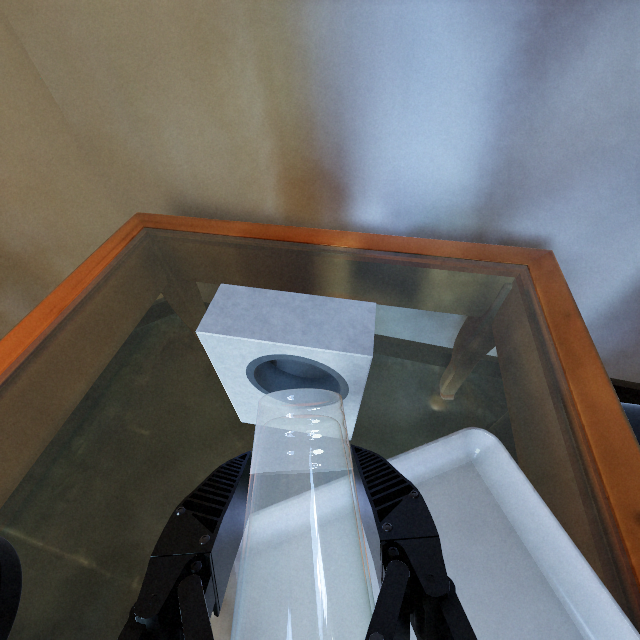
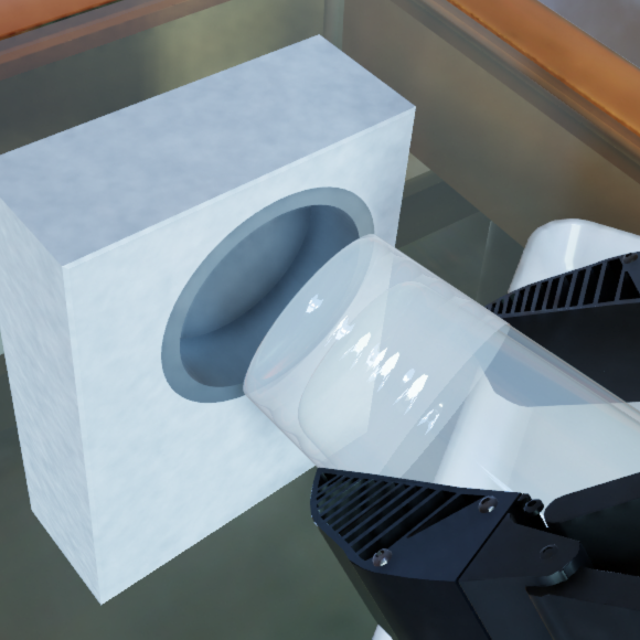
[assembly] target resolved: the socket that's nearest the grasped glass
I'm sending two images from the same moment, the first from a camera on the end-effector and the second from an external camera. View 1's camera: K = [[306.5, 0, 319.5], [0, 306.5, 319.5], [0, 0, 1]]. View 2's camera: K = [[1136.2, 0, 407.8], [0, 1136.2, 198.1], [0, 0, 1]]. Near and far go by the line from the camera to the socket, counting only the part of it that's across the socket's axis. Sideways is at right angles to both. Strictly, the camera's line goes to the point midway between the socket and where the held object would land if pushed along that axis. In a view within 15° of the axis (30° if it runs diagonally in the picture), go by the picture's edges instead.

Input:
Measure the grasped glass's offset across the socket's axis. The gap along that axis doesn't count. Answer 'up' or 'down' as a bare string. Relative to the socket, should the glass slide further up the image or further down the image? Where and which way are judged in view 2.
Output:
down
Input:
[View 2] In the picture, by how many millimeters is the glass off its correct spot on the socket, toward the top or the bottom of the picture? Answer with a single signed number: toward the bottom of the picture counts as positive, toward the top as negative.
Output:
-3 mm
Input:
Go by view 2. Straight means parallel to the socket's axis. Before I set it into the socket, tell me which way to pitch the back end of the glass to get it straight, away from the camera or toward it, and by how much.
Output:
Toward the camera by 17°
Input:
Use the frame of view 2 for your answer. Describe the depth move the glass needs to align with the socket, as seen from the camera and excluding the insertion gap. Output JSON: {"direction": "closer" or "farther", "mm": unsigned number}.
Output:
{"direction": "closer", "mm": 2}
